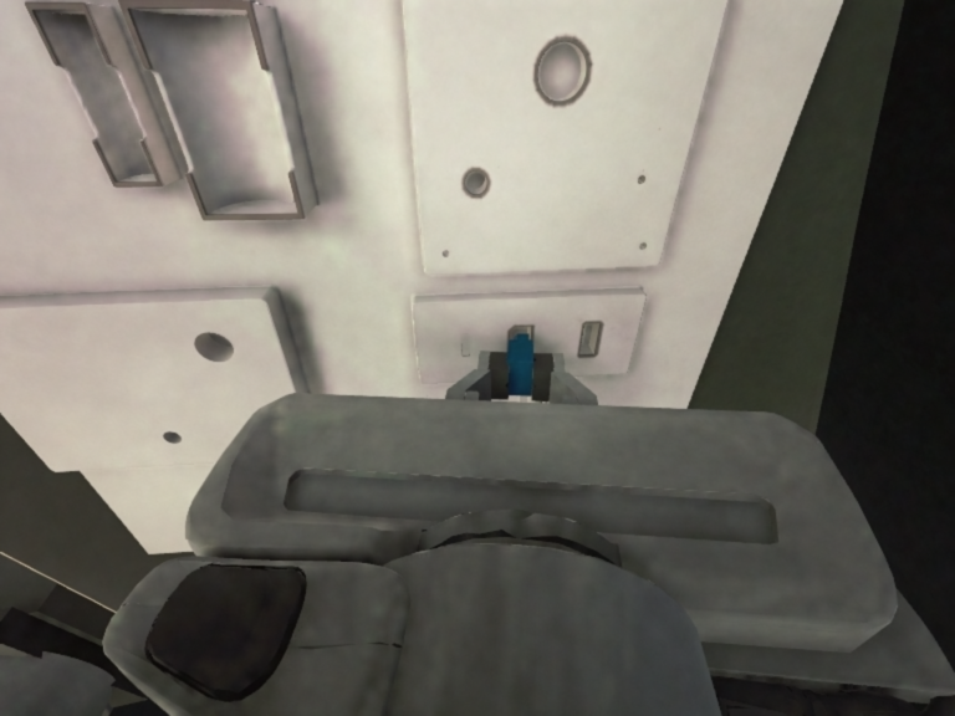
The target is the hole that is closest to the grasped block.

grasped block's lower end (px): [521, 347]
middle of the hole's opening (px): [519, 343]
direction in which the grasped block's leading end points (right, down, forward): [0.10, -0.59, 0.80]
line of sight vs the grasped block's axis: 35°
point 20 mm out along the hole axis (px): [526, 366]
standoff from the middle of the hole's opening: 4 mm
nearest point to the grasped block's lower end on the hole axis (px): [521, 347]
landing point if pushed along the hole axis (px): [520, 343]
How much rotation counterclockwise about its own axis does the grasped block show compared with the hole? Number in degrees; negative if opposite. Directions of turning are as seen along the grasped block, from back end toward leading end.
3
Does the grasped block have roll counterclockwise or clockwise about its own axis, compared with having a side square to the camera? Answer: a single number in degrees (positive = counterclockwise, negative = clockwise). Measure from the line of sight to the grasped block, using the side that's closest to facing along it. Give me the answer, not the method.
1
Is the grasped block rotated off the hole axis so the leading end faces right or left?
right
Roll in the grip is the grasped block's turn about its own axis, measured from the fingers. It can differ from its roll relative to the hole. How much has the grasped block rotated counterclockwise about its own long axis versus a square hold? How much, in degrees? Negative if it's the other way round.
2
